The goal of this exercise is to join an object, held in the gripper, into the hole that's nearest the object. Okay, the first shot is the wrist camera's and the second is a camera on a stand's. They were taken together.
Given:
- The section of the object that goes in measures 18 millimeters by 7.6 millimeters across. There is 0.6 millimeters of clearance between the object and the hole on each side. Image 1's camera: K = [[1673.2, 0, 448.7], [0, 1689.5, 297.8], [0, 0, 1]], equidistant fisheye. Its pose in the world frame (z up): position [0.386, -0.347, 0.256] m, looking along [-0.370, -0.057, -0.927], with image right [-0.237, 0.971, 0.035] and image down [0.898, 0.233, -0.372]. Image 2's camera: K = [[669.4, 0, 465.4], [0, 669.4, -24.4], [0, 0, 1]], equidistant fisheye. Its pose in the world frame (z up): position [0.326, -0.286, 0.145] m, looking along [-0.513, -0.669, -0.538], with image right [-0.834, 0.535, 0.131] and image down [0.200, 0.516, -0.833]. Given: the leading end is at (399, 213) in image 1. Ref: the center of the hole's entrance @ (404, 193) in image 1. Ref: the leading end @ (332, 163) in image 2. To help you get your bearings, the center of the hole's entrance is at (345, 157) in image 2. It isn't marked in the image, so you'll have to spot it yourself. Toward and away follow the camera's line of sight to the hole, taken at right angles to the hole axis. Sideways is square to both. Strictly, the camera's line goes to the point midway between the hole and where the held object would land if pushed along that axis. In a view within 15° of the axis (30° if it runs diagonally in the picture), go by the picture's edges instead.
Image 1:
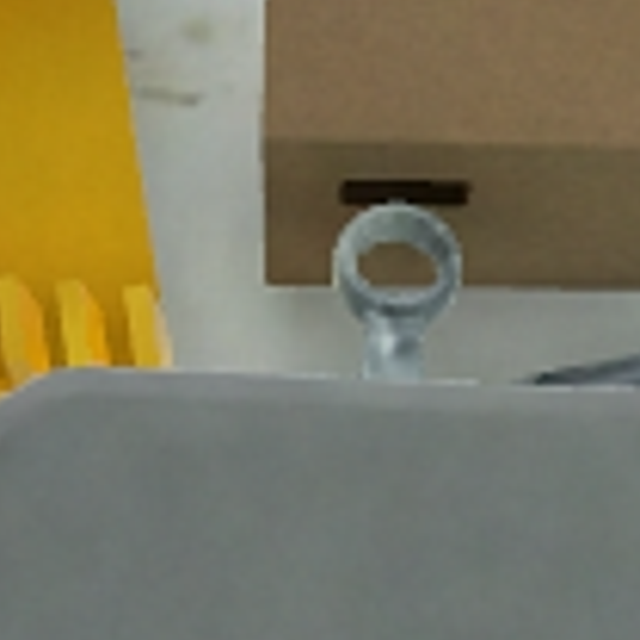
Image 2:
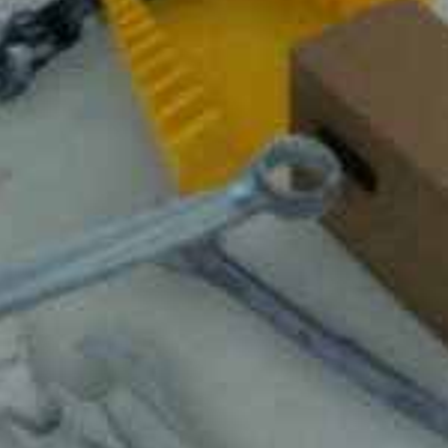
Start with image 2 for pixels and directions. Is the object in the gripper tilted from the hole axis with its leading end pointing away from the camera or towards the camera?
Away

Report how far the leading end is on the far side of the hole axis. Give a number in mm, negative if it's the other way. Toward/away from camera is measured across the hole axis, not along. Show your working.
Image 2: leading end at (332, 163), hole at (345, 157)
Image 1: leading end at (399, 213), hole at (404, 193)
Let g be the gap along the axis, d the offset away from image 2's camera, and s the offset downward in image 2
s ≈ -0.5 mm
In image 2 it looks 3.0 mm out along the axis: 0.9 g + 0.43 d = 3.0
In image 1 it looks -0.7 mm across the axis (right is positive): -0.56 d + 0.83 s = -0.7
Solving: g = 3.1 mm, d = 0.5 mm
Answer: 0.5

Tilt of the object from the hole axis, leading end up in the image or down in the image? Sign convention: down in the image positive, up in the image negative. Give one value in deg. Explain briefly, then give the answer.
Leading end at (332, 163)
50 mm back along its center line: (107, 251)
If it were straight, that would be at (122, 285)
The difference has a component of 36.0 px up in the image
At about 5.71 px/mm, that's 36.0 / 5.71 = 6.3 mm
Its tail end leans asin(6.3 / 50) = 7° that way, so its leading end points down in the image
Answer: 7
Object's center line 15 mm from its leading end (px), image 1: (394, 305)
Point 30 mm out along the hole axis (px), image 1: (406, 393)
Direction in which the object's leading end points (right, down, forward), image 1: [0.03, -0.86, 0.51]
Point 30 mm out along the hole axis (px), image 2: (226, 229)
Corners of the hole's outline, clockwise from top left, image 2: (317, 116), (377, 174), (374, 199), (316, 142)
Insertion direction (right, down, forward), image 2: [0.67, -0.33, 0.67]
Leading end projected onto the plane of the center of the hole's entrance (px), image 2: (343, 156)
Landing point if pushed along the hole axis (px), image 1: (399, 194)

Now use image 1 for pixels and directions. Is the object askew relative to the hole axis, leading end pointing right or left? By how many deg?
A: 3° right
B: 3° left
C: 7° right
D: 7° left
A
